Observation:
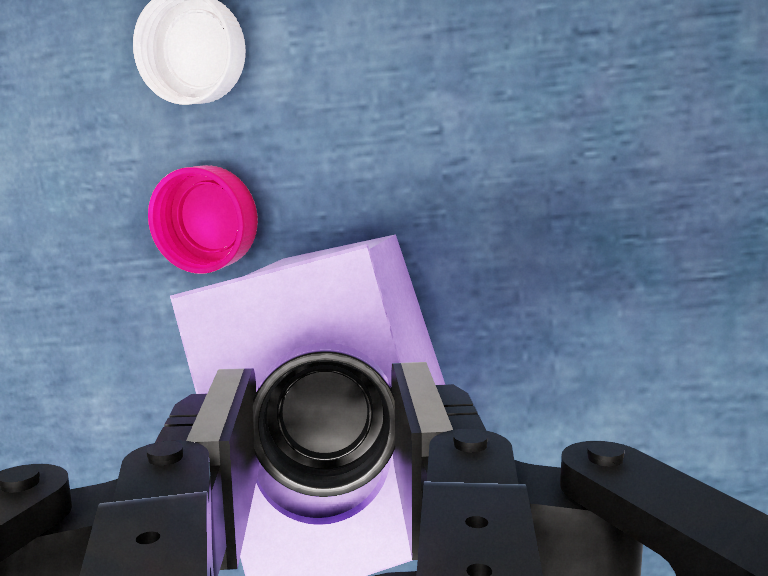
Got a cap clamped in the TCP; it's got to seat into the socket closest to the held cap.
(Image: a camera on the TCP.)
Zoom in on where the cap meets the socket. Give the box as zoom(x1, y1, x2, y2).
zoom(100, 166, 510, 576)
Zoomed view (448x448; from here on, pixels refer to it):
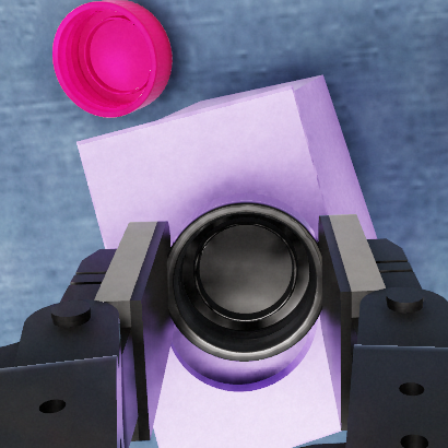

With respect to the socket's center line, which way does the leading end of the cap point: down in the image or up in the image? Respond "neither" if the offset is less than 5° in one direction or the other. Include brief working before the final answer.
Leading end at [245, 266]
10 mm back along its center line: [245, 282]
If it were straight, that would be at [249, 272]
The difference has a component of 10.5 px down in the image
At about 5.69 px/mm, that's 10.5 / 5.69 = 1.8 mm
Its back end leans asin(1.8 / 10) = 10° that way, so its leading end points up in the image
Answer: up

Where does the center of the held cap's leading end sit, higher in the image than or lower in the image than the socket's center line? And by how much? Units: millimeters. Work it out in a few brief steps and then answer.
Leading end at [245, 266], socket at [242, 313]
Gap along the axis ≈ 5.5 mm
Pushed straight in, it lands at [244, 264]
Its miss has a component of 49.5 px up in the image
Scale that way ≈ 5.18 px/mm
Offset = 49.5 / 5.18 = 9.6 mm
Answer: 9.6 mm higher

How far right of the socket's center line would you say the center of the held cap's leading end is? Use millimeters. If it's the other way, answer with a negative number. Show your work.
Leading end at [245, 266], socket at [242, 313]
Gap along the axis ≈ 5.5 mm
Pushed straight in, it lands at [244, 264]
Its miss has a component of 1.5 px right
Scale that way ≈ 5.14 px/mm
Offset = 1.5 / 5.14 = 0.3 mm
Answer: 0.3
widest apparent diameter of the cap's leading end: 154 px
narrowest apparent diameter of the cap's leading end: 149 px
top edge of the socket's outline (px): [242, 236]
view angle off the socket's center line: 9°
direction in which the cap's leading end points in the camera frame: [-0.07, -0.12, 0.99]
